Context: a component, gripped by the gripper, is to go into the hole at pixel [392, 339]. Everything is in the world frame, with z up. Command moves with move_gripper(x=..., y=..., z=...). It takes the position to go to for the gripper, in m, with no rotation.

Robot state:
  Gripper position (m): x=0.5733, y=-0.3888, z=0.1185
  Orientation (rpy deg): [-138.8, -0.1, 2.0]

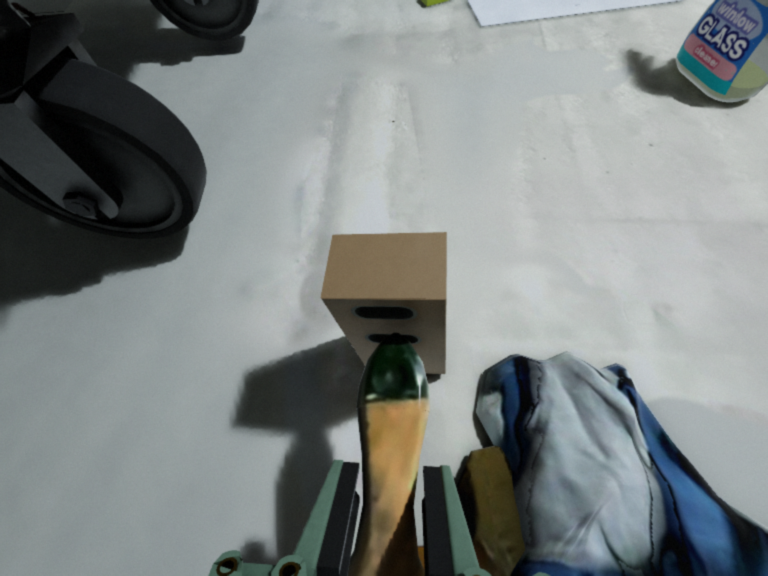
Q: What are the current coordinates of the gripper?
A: x=0.5733, y=-0.3888, z=0.1185
